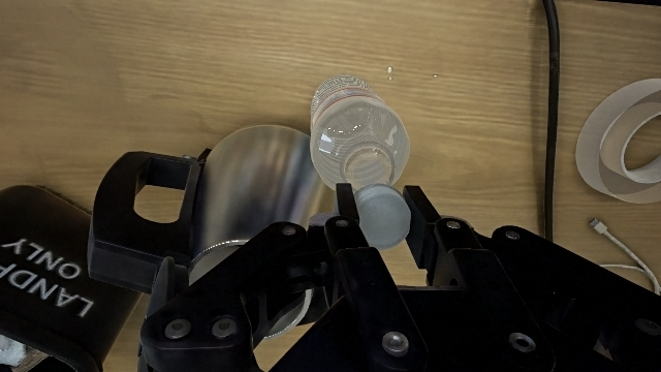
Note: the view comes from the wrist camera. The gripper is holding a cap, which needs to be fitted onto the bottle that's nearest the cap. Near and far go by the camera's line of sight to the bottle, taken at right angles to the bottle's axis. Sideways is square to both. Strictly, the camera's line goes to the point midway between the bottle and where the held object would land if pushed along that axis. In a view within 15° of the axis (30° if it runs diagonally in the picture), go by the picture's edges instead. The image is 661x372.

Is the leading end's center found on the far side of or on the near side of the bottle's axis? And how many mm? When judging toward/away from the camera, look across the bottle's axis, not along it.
Far side, 6.6 mm
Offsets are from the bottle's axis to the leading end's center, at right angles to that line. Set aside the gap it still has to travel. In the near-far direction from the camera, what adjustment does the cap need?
Move it nearer the camera.
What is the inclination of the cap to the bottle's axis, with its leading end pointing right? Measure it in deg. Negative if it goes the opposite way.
-4
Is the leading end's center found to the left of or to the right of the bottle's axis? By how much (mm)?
Left, 3.6 mm
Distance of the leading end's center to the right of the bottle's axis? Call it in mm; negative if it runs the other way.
-3.6
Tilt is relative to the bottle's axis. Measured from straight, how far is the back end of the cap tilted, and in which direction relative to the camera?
8°, toward the camera
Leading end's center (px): (376, 213)
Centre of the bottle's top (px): (370, 175)
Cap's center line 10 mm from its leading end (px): (380, 221)
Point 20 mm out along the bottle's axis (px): (376, 191)
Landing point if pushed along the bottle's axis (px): (367, 188)
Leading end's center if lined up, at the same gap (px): (379, 198)
